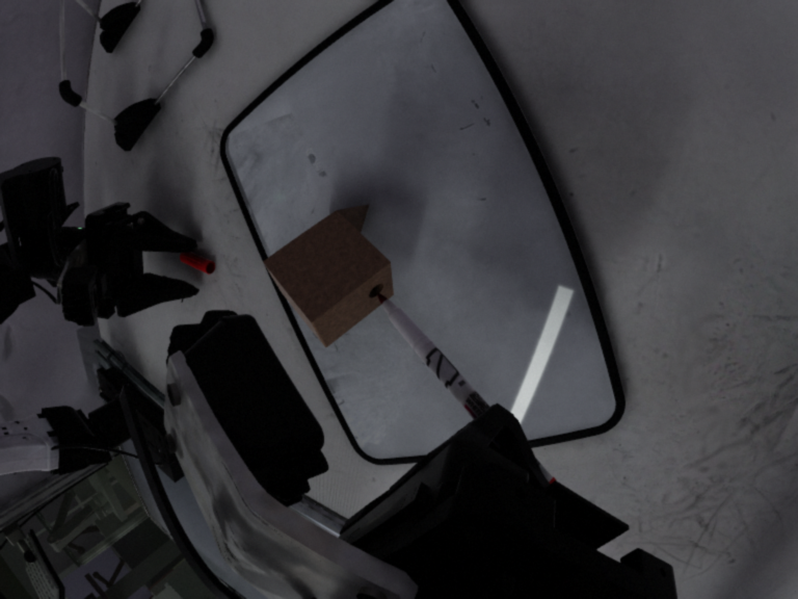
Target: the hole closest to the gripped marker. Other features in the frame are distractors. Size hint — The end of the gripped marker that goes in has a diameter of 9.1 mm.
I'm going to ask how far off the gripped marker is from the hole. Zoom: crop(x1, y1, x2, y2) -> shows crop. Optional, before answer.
crop(330, 250, 440, 360)
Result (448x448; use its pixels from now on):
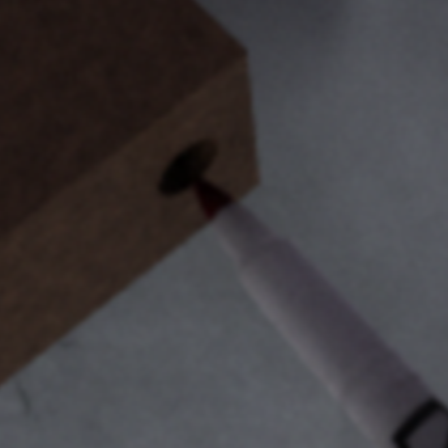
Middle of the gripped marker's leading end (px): [197, 182]
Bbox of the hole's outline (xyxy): [158, 138, 218, 196]
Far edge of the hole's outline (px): [199, 179]
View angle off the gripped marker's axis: 61 degrees
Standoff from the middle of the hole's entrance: 0.2 cm
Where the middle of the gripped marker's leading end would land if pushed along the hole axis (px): [186, 171]
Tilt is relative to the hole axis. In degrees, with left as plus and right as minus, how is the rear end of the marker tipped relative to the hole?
+3°
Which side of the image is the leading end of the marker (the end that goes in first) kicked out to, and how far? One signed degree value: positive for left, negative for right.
-3°
